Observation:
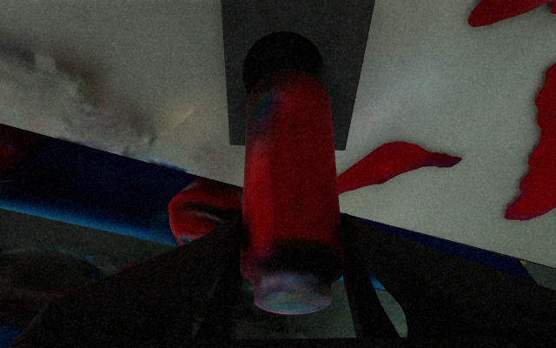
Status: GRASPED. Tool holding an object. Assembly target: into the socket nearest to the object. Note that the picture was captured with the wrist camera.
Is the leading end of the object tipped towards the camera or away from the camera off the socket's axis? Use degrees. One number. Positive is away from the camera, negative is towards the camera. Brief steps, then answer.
Leading end at (288, 104)
50 mm back along its center line: (289, 168)
If it were straight, that would be at (288, 148)
The difference has a component of 21.1 px away from the camera
At about 1.88 px/mm, that's 21.1 / 1.88 = 11.2 mm
Its rear end leans asin(11.2 / 50) = 13° that way, so its leading end points towards the camera
=> -13
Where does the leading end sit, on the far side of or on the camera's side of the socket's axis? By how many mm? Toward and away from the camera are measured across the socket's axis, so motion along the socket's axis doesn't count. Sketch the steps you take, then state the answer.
Leading end at (288, 104), socket at (283, 76)
Gap along the axis ≈ 14.0 mm
Pushed straight in, it lands at (288, 96)
Its miss has a component of 19.5 px away from the camera
Scale that way ≈ 1.64 px/mm
Offset = 19.5 / 1.64 = 11.9 mm
=> far side, 11.9 mm
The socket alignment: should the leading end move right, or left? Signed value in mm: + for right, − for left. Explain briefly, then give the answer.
Leading end at (288, 104), socket at (283, 76)
Gap along the axis ≈ 14.0 mm
Pushed straight in, it lands at (288, 96)
Its miss has a component of 5.4 px right
Scale that way ≈ 1.65 px/mm
Offset = 5.4 / 1.65 = 3.3 mm
=> -3.3
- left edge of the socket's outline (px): (242, 76)
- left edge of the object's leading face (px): (249, 104)
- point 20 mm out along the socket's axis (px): (282, 87)
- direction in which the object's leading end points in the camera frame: [0.01, -0.74, 0.67]
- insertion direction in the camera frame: [0.03, -0.58, 0.82]
